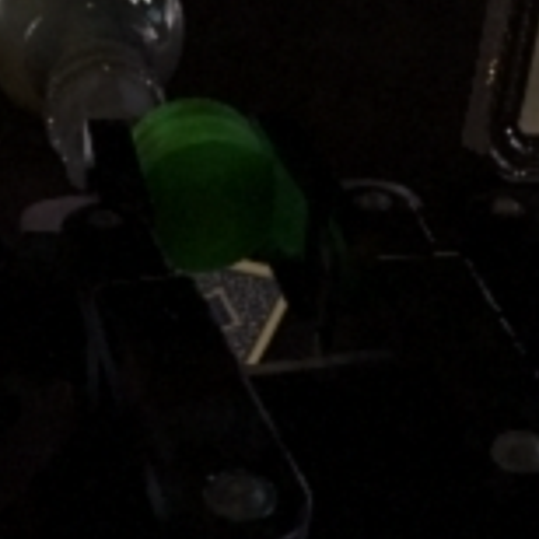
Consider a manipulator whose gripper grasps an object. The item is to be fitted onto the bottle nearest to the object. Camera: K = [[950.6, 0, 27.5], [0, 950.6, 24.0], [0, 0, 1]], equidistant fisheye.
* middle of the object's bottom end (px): [189, 162]
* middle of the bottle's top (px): [115, 152]
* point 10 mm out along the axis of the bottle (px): [122, 177]
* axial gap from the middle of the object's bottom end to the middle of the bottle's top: 7.6 mm
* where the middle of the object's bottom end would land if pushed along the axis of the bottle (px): [181, 144]
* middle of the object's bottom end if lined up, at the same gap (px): [120, 171]
